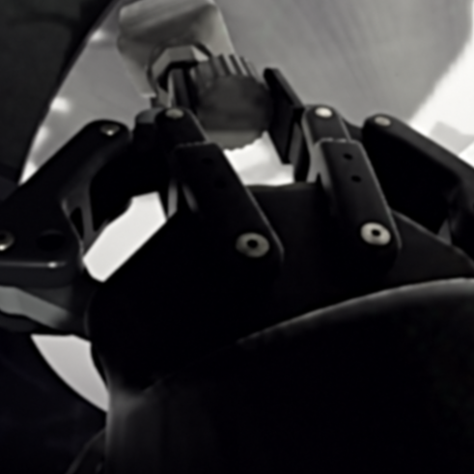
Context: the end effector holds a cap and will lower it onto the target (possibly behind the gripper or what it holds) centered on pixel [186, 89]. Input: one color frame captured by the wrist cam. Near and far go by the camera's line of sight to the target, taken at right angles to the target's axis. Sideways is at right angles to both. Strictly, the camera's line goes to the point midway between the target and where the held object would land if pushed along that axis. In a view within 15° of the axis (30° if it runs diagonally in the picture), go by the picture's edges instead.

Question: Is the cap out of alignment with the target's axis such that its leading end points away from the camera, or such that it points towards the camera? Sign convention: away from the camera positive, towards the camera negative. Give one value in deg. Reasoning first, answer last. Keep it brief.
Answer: If it were straight, the cap would be seen about 28° from end-on
It's seen about 28° from end-on
Its rear end leans 28 - 28 = 0°
So: 0
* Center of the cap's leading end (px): x=223, y=92
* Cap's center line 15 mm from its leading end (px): x=230, y=110
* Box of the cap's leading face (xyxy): [181, 53, 263, 128]
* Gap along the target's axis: 8.9 mm
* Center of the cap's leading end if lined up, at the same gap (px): x=188, y=98
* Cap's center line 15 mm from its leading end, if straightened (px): x=230, y=109
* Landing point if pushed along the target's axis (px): x=219, y=83
